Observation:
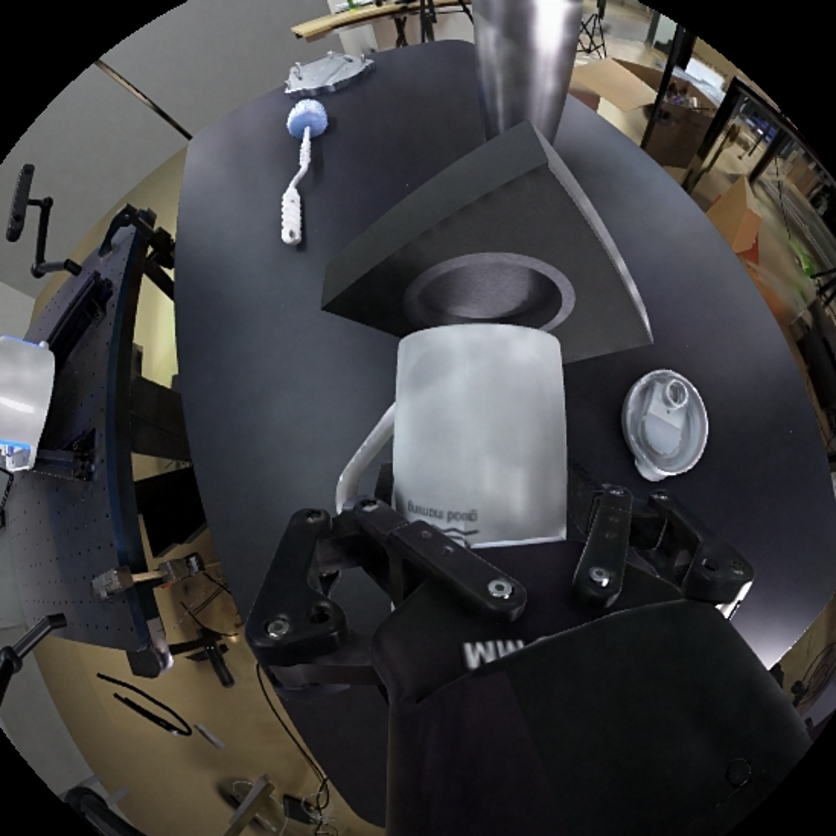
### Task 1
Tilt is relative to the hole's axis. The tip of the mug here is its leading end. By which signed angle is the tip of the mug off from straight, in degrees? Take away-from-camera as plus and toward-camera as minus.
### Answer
-14°

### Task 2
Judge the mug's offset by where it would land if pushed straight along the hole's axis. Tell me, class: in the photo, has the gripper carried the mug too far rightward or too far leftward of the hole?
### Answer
It has carried it too far leftward.

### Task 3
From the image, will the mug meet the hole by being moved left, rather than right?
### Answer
No

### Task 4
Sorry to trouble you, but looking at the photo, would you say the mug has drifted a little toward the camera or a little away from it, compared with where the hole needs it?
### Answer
toward

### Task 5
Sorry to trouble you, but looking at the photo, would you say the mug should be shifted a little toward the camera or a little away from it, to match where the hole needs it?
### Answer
away

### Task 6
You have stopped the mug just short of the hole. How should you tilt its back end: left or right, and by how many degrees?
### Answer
Right, 2°
